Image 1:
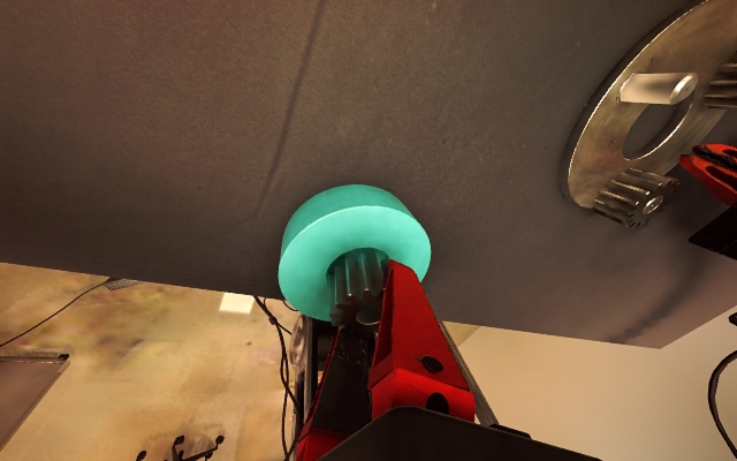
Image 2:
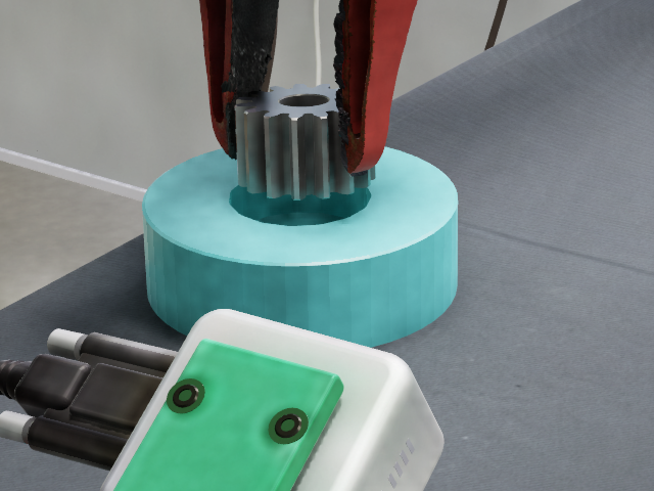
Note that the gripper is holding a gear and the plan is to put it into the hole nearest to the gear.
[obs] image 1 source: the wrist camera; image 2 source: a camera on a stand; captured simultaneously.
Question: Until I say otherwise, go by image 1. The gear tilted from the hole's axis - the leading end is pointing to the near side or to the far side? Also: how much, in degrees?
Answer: near side, 0.2°
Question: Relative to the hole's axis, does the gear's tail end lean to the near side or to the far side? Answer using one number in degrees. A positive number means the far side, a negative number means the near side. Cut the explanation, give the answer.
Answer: 0.2
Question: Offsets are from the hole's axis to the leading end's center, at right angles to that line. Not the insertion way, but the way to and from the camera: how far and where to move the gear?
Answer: 2.1 mm farther from the camera
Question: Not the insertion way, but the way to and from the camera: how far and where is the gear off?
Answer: 2.1 mm too close to the camera
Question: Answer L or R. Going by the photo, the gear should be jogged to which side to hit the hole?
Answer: L
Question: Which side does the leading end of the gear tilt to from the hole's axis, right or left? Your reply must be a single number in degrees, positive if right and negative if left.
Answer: 6.6
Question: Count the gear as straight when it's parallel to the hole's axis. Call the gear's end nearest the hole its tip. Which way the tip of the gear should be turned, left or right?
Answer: It should be turned to the left.
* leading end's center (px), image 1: (365, 278)
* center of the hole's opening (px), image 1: (360, 274)
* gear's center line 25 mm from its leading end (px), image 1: (371, 315)
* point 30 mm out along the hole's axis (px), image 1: (372, 315)
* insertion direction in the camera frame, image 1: [-0.24, -0.55, 0.80]
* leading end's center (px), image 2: (306, 180)
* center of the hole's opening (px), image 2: (299, 196)
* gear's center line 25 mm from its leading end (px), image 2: (303, 101)
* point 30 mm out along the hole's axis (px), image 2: (297, 106)
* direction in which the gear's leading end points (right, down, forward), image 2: [0.03, 0.95, 0.31]
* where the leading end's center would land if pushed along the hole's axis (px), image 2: (307, 199)
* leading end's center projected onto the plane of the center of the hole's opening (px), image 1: (363, 271)
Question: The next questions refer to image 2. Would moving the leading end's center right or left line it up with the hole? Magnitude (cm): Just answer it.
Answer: left, 0.22 cm
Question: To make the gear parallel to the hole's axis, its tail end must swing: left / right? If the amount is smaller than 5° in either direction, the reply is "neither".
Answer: neither
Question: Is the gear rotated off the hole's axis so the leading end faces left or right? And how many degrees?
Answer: right, 0.5°
